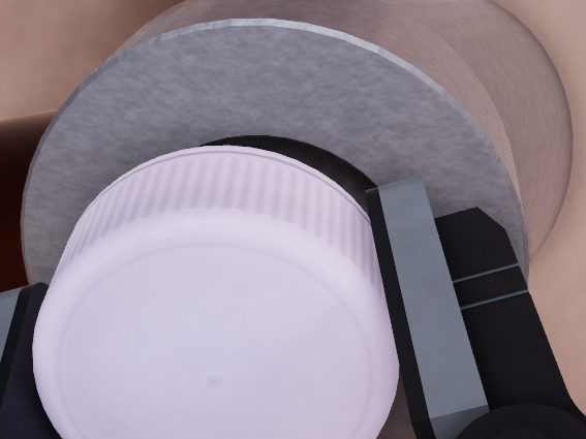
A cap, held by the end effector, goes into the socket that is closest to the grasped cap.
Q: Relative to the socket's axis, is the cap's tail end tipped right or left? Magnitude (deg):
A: Right, 7°
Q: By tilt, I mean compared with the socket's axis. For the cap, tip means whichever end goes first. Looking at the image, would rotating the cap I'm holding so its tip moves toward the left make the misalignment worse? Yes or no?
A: Yes
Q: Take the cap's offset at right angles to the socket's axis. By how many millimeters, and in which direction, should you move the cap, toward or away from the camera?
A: 4.9 mm away from the camera
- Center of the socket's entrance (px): (266, 274)
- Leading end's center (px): (229, 293)
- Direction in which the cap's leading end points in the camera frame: [0.00, -0.48, 0.88]
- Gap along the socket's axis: 15.6 mm
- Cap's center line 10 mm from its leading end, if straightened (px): (212, 336)
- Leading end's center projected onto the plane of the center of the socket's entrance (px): (250, 237)
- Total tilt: 8°
